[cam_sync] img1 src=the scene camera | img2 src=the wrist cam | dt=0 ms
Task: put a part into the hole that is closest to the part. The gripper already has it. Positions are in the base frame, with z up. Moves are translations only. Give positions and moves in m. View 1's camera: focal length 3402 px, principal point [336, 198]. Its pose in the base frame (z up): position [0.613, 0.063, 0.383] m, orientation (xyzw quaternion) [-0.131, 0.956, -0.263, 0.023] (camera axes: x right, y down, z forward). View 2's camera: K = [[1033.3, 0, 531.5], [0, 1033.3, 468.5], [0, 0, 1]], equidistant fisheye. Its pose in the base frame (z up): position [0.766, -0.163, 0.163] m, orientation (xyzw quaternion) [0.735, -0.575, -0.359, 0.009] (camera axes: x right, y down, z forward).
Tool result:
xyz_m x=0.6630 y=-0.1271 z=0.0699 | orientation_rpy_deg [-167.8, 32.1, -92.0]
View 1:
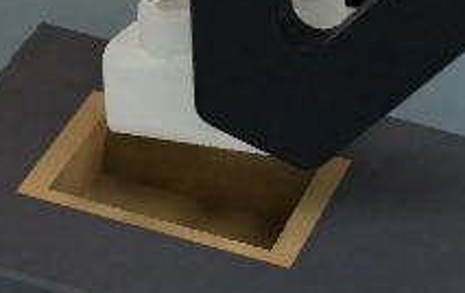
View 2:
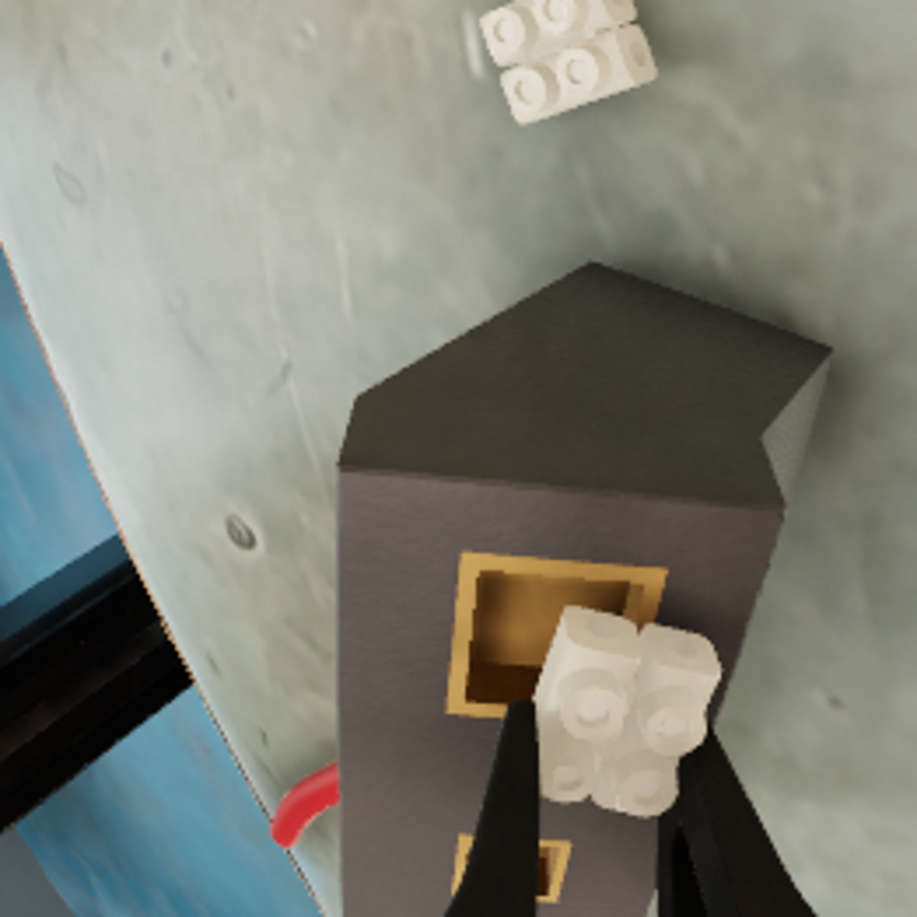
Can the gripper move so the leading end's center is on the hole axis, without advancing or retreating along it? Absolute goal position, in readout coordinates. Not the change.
x=0.6669 y=-0.1200 z=0.0744

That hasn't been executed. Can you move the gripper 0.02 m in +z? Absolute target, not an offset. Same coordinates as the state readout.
x=0.6630 y=-0.1271 z=0.0899
